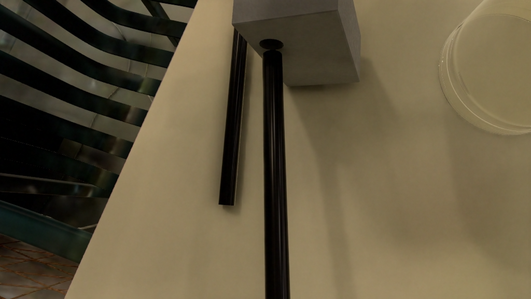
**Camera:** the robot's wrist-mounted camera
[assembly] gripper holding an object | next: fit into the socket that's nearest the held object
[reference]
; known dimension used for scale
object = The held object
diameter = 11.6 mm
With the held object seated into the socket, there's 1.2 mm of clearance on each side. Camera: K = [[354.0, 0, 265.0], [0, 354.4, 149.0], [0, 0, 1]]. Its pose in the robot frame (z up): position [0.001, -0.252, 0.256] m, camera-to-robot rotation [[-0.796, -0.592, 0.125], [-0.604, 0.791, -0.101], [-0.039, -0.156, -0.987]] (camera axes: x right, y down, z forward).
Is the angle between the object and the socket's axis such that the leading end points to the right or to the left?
Left
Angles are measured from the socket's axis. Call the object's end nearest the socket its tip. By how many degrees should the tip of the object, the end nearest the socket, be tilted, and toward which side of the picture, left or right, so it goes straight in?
4.2° to the right
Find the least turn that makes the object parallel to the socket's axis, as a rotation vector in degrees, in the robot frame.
[-10, -6, -5]
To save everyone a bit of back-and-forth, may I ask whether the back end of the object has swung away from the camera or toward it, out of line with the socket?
Toward
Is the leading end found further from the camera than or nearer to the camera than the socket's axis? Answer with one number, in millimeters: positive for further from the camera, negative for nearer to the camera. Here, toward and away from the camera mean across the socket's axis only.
+6.4
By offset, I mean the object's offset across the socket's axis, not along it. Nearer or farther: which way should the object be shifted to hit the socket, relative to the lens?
Nearer
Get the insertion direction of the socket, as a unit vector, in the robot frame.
[0.55, -0.83, 0.00]
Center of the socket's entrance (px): [271, 44]
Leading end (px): [272, 55]
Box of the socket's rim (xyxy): [259, 38, 283, 49]
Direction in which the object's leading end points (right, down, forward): [-0.01, -0.94, 0.35]
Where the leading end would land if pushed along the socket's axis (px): [272, 49]
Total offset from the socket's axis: 6.5 mm
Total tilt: 12.4°
